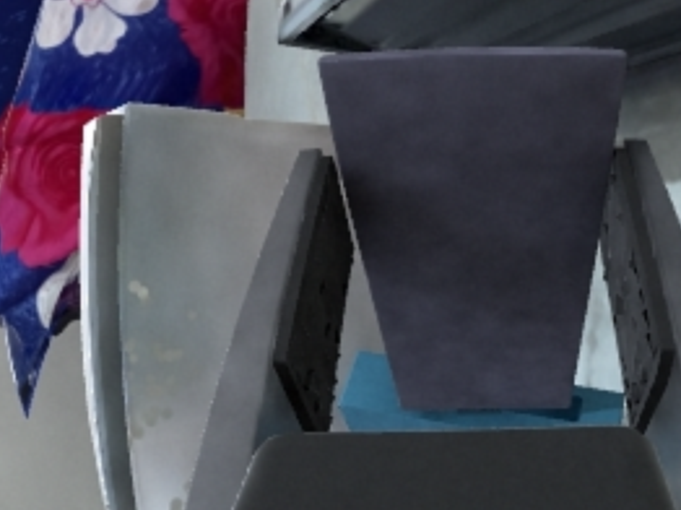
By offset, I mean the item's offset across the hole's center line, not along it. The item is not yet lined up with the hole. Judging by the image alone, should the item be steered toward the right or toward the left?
Toward the right
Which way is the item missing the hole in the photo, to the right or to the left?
It's missing it to the left.
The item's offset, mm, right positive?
-2 mm
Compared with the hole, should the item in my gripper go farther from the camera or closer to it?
It should go farther from the camera.
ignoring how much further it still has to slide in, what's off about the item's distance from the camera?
it's too close
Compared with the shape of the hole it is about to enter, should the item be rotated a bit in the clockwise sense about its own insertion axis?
Yes
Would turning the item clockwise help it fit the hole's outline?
Yes.
